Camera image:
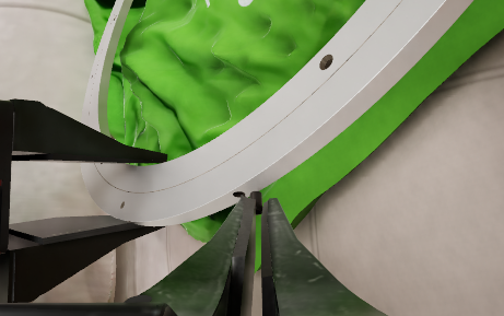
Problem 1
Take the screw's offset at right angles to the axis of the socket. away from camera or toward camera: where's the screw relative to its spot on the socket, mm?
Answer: toward camera, 4 mm
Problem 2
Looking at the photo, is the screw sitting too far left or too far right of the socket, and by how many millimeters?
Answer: Too far right, 6 mm
